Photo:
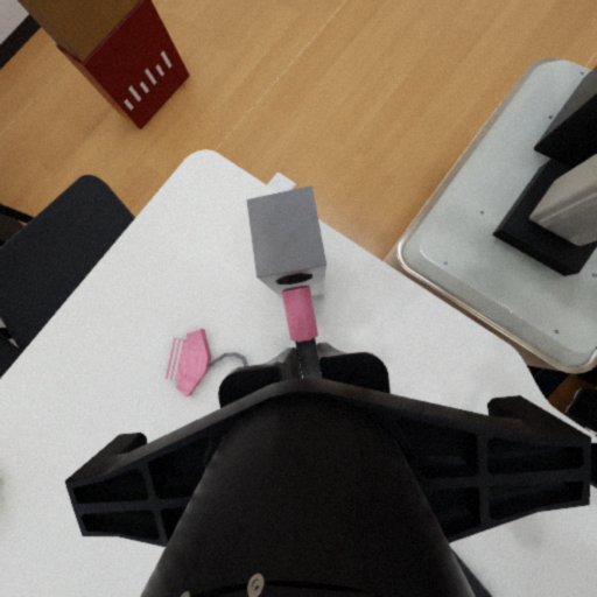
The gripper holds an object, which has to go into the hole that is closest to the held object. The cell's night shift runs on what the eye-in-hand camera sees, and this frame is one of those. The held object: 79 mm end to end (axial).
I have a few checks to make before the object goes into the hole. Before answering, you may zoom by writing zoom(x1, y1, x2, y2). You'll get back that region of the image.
zoom(210, 240, 370, 400)
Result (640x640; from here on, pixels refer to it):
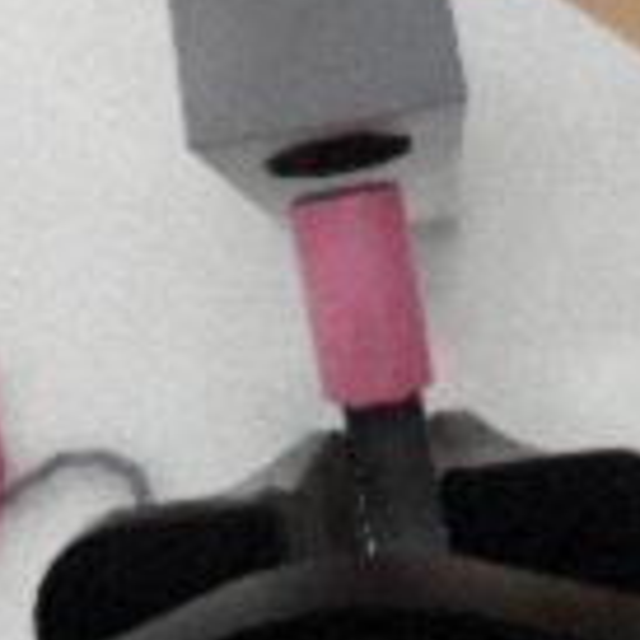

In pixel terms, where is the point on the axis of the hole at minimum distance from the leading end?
(341, 183)

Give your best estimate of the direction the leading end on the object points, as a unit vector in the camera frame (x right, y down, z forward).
[-0.18, -0.98, -0.12]

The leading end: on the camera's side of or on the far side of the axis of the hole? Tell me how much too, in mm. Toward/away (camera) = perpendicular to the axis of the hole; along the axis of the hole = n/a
Unclear from this view: probably between 3.0 mm to the camera's side and 10.0 mm to the far side. I'd look again from closer, or from another side.

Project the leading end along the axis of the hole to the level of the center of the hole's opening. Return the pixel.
(339, 164)

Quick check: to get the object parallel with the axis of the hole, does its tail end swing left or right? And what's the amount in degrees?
1° left

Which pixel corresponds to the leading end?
(343, 190)

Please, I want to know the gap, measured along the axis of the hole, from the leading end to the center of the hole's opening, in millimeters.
4.5

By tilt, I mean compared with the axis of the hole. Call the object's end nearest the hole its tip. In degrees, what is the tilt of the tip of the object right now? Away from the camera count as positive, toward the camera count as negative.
-16°

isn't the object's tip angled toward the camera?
yes

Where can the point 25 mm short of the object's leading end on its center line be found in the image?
(370, 333)

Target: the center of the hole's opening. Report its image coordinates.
(337, 157)
